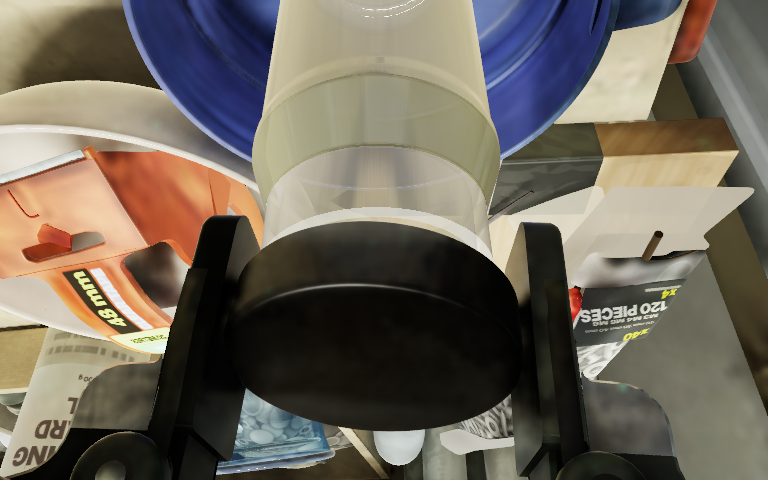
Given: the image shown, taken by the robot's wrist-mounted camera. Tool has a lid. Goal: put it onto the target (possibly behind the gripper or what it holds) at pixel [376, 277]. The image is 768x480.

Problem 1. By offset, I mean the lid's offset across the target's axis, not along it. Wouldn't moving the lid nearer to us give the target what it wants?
Yes
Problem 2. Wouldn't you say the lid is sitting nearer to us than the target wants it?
No
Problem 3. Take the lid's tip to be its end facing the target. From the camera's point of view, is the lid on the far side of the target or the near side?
The far side
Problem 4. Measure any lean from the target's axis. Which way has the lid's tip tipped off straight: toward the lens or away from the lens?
Away from the lens, by 7°.
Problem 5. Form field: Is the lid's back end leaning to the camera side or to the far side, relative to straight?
The back end leans 7° to the camera side.
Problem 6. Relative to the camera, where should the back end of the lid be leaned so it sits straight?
Away from the camera
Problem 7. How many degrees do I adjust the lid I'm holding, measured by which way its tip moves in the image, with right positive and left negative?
-4°
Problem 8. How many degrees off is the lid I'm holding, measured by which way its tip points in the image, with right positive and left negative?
4°
